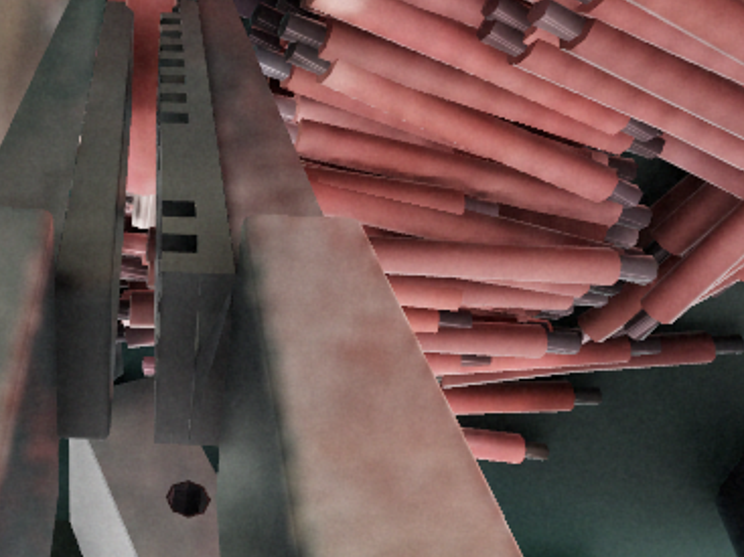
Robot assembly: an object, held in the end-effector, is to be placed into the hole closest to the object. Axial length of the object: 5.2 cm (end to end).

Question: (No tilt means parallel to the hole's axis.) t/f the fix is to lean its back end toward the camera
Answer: true
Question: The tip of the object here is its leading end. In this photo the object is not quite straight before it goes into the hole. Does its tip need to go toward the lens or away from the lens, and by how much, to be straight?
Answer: Away from the lens, 7°
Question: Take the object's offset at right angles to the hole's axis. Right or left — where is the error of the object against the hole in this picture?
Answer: Left
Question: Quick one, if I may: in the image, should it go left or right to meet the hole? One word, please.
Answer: right
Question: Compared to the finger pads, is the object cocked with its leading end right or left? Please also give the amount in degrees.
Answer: 0 degrees
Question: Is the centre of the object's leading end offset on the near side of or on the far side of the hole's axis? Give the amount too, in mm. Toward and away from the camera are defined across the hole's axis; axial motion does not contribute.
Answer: Near side, 2.3 mm
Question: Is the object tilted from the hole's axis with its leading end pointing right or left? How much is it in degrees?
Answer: Right, 1 degree
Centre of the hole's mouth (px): (188, 498)
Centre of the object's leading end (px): (143, 225)
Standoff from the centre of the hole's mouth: 53.5 mm
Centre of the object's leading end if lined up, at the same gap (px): (220, 219)
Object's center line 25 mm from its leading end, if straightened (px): (154, 26)
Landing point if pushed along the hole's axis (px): (128, 505)
